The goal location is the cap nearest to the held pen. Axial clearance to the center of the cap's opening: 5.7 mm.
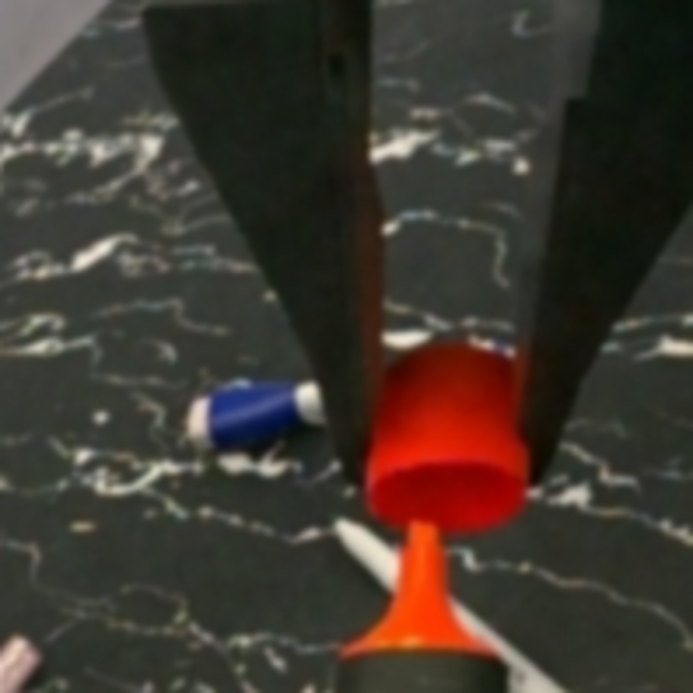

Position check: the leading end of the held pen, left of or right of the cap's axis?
left

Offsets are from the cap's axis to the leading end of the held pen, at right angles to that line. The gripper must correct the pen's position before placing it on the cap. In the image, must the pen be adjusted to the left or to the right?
To the right

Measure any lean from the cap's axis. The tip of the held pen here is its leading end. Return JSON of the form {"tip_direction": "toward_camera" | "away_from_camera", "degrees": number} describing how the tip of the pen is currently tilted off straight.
{"tip_direction": "toward_camera", "degrees": 12}

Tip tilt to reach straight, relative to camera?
12° away from the camera.
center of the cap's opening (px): (446, 498)
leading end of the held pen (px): (423, 521)
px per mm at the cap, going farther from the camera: 4.5
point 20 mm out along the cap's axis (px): (444, 587)
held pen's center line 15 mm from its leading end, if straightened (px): (420, 589)
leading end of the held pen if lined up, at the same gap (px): (446, 522)
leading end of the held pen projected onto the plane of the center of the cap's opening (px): (424, 497)
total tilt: 12 degrees
